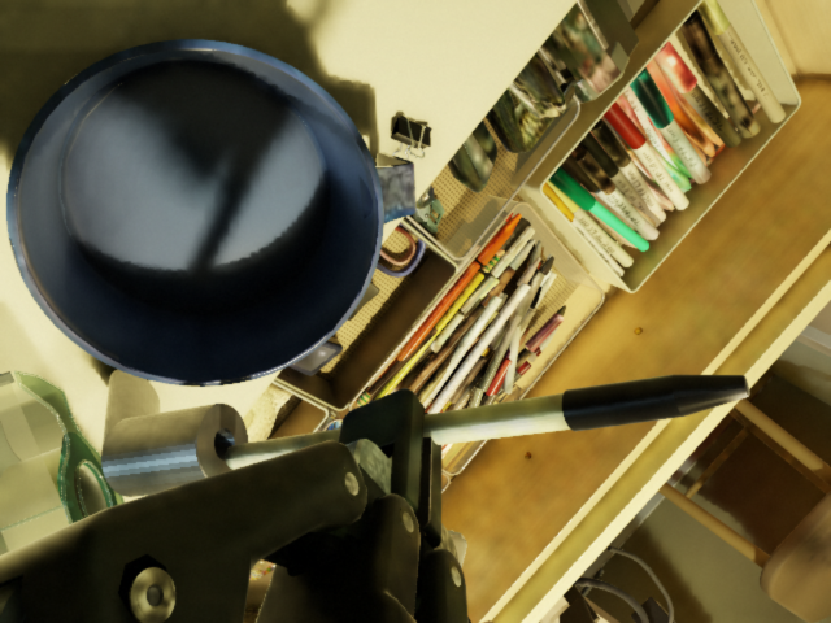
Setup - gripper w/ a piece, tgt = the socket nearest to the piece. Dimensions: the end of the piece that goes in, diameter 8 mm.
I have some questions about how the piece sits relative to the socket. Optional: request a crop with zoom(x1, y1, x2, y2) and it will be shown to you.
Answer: zoom(170, 370, 300, 500)
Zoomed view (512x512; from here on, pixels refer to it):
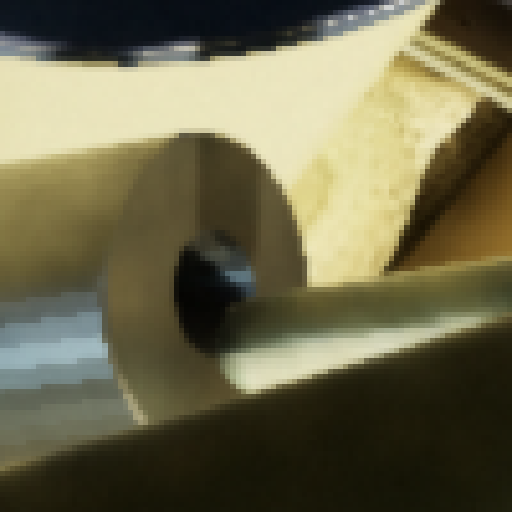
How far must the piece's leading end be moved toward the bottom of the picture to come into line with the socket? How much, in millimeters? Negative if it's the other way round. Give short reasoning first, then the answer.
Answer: Leading end at [255, 345], socket at [215, 292]
Gap along the axis ≈ 3.5 mm
Pushed straight in, it lands at [219, 349]
Its miss has a component of 57.3 px toward the bottom of the picture
Scale that way ≈ 12.09 px/mm
Offset = 57.3 / 12.09 = 4.7 mm
=> -4.7
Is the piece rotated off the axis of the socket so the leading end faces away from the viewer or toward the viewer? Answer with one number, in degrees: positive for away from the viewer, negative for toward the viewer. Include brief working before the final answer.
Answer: If it were straight, the piece would be seen about 54° from end-on
It's seen about 37° from end-on
Its rear end leans 54 - 37 = 17° toward the viewer, so its leading end points away from the viewer
=> 17
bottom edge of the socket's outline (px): [219, 357]
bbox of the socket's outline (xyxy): [174, 228, 254, 357]
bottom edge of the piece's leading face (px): [258, 394]
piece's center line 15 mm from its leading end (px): [372, 328]
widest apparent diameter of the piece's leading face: 97 px
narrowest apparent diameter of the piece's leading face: 79 px
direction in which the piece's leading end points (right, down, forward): [-0.80, 0.23, 0.56]
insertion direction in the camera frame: [-0.93, 0.18, 0.30]
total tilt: 17 deg
